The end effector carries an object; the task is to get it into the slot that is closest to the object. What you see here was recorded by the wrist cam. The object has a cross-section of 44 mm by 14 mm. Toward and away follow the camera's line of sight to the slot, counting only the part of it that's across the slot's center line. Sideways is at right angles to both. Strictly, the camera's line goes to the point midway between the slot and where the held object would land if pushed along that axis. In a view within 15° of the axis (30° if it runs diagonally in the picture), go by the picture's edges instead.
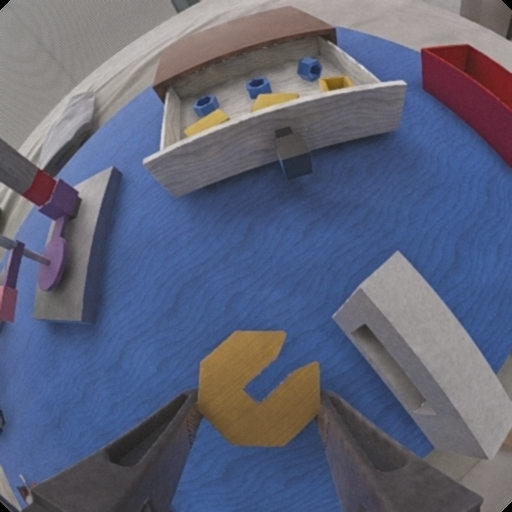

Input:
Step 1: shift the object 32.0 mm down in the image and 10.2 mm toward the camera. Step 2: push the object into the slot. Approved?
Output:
No. Swing the object's back end 10° up in the image, pivoting on its leading end. Then make that move, and slide it straight in.

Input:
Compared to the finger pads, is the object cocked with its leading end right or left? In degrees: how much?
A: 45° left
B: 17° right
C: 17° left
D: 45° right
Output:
D

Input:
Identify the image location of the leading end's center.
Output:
(299, 349)

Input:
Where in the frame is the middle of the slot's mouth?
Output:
(393, 373)

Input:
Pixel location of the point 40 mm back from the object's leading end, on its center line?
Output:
(225, 418)

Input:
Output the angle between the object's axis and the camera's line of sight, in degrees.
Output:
79°

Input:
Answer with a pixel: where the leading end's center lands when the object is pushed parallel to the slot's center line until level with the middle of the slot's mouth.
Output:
(334, 322)

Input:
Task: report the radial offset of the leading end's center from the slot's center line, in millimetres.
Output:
33.6 mm
